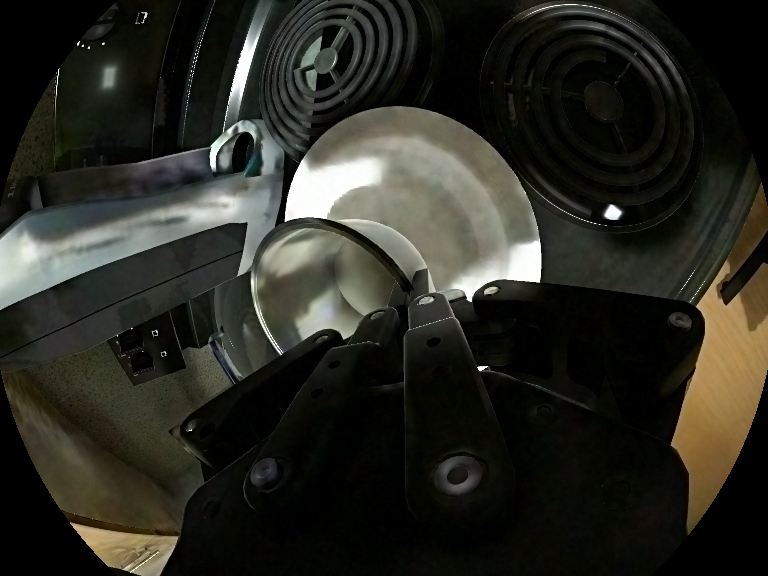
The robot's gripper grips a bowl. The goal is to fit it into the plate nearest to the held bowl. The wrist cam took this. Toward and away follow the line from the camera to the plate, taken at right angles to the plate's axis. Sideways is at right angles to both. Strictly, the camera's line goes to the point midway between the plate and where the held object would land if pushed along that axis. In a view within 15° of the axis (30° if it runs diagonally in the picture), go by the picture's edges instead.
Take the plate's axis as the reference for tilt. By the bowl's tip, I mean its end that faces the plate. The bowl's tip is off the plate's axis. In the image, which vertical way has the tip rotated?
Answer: Up
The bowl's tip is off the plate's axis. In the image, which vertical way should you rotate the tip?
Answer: Down
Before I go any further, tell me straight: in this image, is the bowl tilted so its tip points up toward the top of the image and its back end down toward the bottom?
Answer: Yes
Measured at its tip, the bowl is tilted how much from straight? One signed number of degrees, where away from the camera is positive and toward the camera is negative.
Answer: +4.7°
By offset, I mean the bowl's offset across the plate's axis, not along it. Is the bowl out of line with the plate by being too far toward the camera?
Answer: Yes
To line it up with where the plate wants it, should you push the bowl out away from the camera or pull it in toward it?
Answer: Push out
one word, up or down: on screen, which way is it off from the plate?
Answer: down
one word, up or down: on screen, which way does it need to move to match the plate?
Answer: up
